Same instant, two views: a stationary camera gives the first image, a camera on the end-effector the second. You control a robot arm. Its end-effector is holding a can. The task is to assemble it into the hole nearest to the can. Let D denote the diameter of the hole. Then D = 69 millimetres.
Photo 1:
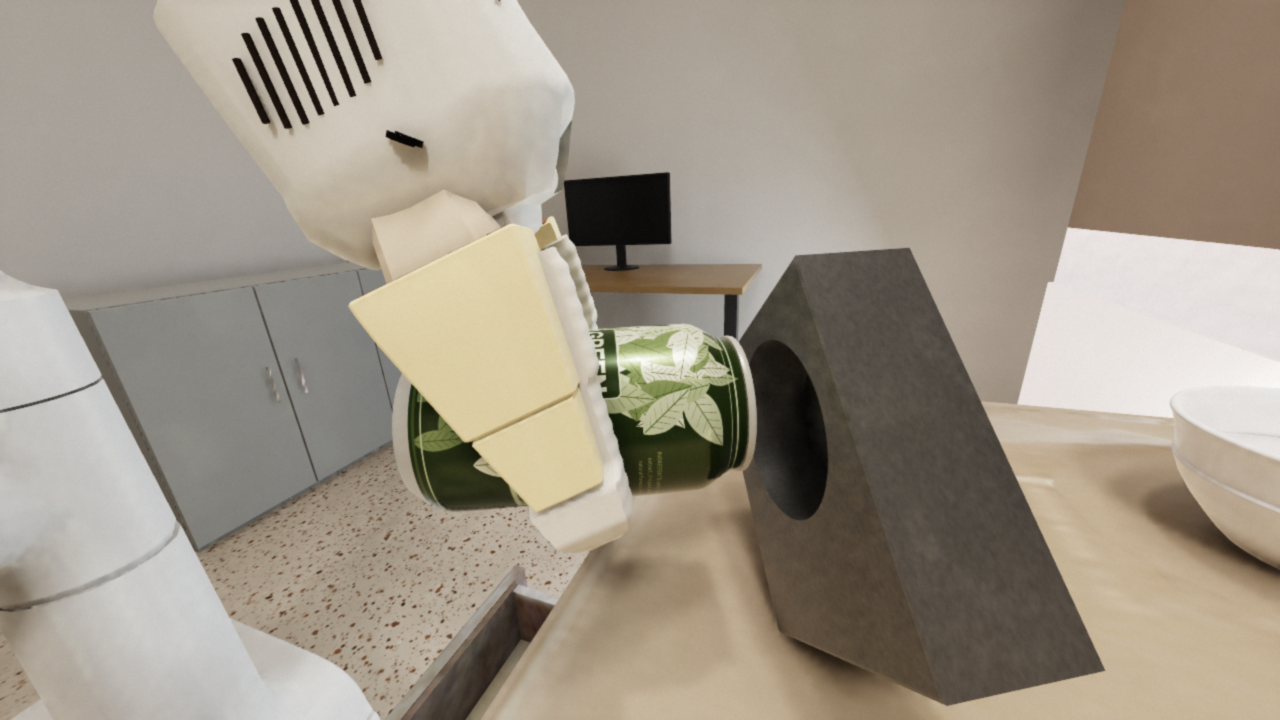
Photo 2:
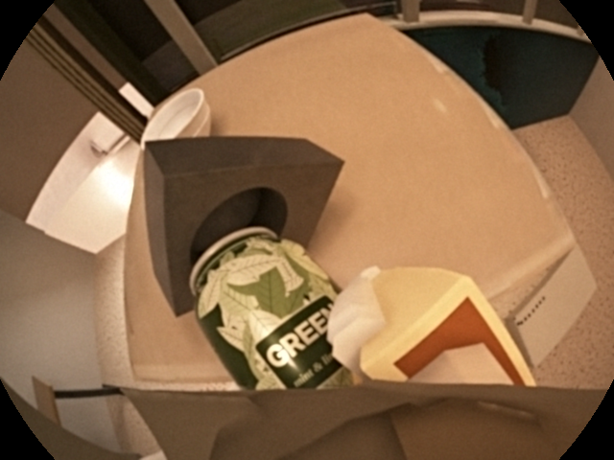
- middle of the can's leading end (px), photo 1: [734, 402]
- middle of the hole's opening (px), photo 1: [778, 427]
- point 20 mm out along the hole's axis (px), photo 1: [729, 433]
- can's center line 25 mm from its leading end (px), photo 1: [673, 406]
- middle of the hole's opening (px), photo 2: [243, 238]
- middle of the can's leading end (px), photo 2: [236, 266]
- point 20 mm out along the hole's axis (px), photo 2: [263, 261]
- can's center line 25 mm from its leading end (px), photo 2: [262, 302]
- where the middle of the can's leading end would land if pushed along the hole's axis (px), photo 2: [223, 250]
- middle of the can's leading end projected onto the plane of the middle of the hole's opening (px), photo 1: [766, 398]
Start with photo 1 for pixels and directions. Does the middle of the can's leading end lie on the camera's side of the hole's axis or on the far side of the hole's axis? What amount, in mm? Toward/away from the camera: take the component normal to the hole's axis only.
7.1 mm to the far side
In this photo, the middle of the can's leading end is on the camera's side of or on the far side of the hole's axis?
far side
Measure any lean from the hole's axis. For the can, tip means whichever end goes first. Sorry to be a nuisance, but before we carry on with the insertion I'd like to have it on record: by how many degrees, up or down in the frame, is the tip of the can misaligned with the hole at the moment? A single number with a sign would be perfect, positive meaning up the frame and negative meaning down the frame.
-2.2°
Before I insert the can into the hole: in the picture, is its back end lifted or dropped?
Lifted
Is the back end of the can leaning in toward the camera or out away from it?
away
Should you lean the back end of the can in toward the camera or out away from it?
toward
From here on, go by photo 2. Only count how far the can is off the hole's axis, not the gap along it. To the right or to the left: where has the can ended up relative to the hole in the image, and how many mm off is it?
To the left, 13.2 mm
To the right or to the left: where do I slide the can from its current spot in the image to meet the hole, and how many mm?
To the right, 13.2 mm
